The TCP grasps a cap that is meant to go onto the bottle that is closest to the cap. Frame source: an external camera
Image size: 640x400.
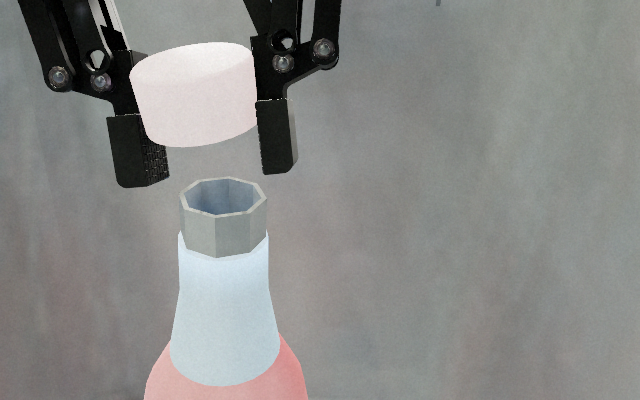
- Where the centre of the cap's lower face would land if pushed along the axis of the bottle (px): [208, 196]
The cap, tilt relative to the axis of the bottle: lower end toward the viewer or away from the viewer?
Away
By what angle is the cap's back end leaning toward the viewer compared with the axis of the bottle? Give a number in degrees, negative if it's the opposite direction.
2
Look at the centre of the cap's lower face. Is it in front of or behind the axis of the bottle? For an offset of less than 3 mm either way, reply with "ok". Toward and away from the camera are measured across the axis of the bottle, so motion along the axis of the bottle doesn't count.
ok
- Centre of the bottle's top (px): [222, 195]
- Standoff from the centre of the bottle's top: 22 mm
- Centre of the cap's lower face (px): [205, 120]
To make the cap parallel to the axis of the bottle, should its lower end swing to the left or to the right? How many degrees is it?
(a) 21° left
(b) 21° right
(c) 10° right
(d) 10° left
d
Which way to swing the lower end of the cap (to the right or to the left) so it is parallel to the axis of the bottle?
Left
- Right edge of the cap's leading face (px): [262, 110]
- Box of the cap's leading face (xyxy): [146, 98, 262, 147]
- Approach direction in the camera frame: [-0.07, 0.88, 0.48]
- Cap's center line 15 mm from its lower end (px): [191, 63]
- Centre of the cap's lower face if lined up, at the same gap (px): [221, 120]
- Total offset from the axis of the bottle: 4 mm
